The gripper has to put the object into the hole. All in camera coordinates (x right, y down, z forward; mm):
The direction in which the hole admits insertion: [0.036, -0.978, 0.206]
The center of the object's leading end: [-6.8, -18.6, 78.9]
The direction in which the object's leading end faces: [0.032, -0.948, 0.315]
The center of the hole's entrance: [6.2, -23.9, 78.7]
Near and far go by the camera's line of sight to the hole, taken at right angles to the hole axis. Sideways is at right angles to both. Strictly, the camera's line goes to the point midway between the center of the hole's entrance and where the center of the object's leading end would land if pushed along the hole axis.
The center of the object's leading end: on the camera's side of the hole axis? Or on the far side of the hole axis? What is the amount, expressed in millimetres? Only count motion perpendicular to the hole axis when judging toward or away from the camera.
2 mm to the far side
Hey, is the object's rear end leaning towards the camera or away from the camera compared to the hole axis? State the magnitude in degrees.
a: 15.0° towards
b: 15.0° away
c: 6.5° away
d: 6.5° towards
d
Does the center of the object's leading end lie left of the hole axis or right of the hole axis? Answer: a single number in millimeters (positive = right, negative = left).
-13
